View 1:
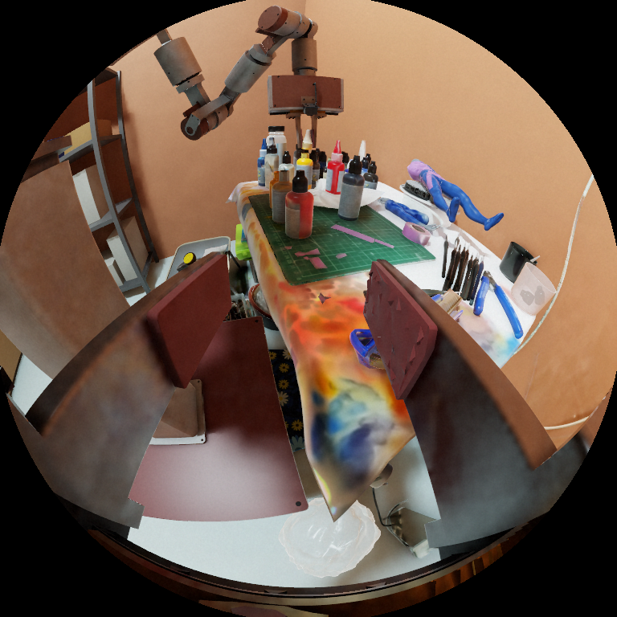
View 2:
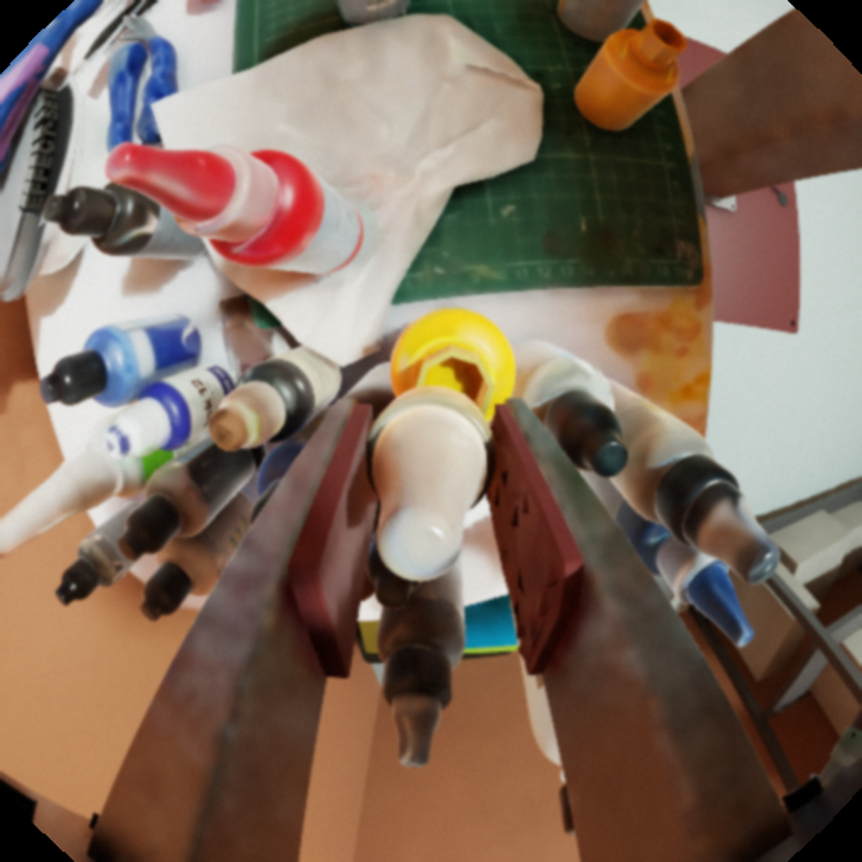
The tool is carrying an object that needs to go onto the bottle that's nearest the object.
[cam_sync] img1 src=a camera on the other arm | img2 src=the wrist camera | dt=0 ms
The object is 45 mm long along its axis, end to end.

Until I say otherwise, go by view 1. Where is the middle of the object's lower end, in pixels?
(306, 148)
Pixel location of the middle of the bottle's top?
(305, 153)
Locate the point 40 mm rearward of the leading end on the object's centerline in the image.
(308, 131)
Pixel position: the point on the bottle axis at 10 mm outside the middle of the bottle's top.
(305, 149)
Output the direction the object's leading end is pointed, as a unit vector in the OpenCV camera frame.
[-0.09, 0.55, 0.83]
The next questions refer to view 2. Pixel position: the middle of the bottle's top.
(454, 390)
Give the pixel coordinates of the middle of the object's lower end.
(432, 441)
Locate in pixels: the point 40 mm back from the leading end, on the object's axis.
(421, 522)
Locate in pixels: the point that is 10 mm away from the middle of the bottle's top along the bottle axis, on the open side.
(455, 402)
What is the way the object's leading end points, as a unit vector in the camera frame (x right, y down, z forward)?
[0.03, -0.18, 0.98]
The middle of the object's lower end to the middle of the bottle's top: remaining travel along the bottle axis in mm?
10.3 mm
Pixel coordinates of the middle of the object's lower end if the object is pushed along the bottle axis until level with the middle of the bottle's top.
(434, 425)
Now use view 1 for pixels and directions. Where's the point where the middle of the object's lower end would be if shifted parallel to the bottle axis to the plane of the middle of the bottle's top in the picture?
(306, 152)
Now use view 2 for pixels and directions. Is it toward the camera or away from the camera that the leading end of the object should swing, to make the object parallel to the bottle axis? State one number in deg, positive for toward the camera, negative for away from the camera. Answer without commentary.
+9
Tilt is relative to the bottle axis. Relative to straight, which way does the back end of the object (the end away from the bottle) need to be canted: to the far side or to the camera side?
Far side
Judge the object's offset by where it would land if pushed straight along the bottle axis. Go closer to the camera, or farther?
Closer.
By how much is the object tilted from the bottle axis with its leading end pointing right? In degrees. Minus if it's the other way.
0
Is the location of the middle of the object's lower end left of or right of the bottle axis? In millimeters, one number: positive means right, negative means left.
-4.2
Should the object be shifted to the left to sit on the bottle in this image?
No
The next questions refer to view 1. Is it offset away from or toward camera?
Away
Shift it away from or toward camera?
Toward
